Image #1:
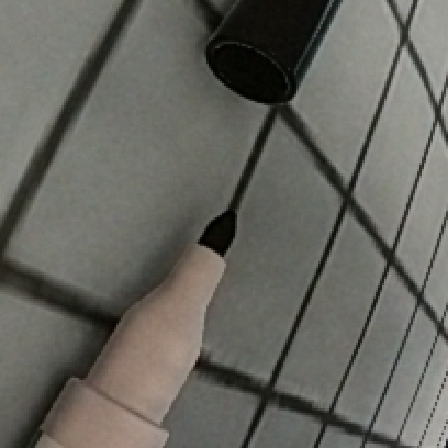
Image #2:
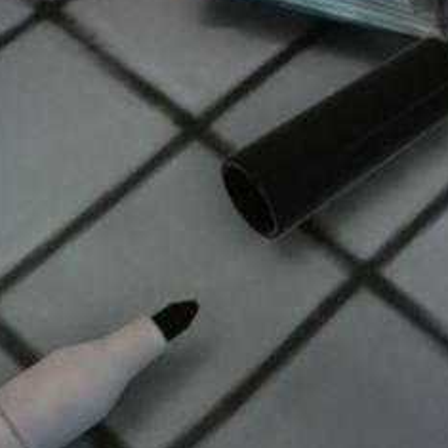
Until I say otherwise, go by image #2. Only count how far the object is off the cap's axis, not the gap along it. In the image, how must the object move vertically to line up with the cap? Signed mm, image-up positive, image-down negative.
+8.6 mm

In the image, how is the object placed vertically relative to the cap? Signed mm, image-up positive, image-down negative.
-8.6 mm

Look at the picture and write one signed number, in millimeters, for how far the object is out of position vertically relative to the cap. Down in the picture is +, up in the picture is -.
+8.6 mm

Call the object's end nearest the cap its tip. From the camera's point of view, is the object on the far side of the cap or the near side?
The near side

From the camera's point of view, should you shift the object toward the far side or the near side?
The far side

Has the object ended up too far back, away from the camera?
No
